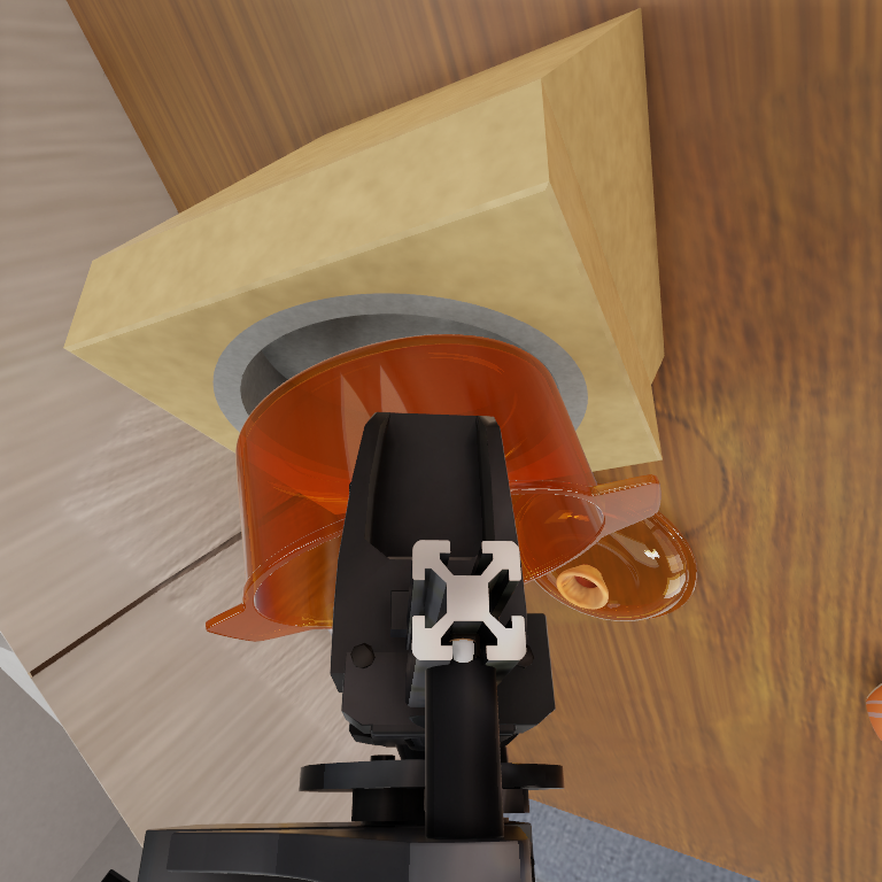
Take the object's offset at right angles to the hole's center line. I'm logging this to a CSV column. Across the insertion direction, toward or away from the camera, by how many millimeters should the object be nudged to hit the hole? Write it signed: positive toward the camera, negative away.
-12
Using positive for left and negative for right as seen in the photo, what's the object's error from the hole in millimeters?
+1 mm
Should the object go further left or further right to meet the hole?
right
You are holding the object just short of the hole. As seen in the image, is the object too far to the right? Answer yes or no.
No
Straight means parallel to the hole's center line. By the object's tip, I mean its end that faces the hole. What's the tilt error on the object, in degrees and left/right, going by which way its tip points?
15° left
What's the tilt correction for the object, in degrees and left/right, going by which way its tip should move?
15° right
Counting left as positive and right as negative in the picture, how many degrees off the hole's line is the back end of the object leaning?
-15°
